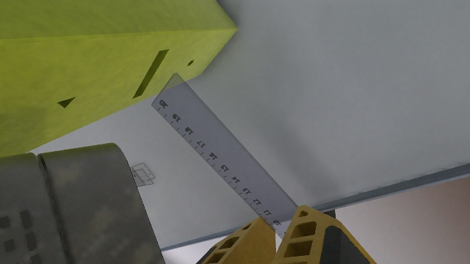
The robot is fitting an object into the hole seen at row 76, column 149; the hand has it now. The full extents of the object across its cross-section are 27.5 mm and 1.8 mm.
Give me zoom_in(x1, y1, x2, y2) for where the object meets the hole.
zoom_in(90, 40, 290, 240)
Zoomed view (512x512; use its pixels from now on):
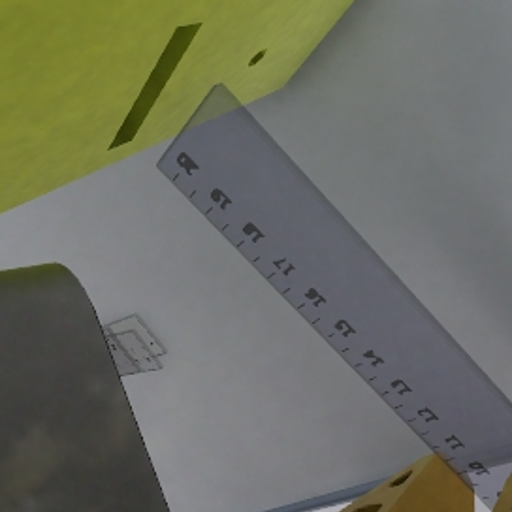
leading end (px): (185, 126)
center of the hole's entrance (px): (151, 91)
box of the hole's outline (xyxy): [107, 22, 203, 150]
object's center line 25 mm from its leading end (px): (270, 216)
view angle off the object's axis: 76 degrees
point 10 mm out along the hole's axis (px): (192, 134)
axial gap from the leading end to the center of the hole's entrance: 5 mm
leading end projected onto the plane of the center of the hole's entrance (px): (168, 108)
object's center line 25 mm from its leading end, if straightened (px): (270, 216)
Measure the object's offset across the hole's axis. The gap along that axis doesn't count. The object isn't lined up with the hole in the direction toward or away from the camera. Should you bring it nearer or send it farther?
Nearer
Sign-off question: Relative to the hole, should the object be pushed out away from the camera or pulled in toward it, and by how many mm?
In toward the camera, 12 mm
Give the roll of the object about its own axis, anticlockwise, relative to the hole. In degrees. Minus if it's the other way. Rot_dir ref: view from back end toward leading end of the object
-1
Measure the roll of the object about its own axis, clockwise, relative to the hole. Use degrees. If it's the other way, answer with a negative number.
1
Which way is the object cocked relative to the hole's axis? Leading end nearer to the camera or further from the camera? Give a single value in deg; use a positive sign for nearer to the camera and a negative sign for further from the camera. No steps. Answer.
1
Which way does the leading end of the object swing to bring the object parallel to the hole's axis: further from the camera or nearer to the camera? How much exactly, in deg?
1 degree further
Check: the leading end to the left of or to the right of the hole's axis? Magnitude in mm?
0 mm
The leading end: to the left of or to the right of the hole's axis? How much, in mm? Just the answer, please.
0 mm
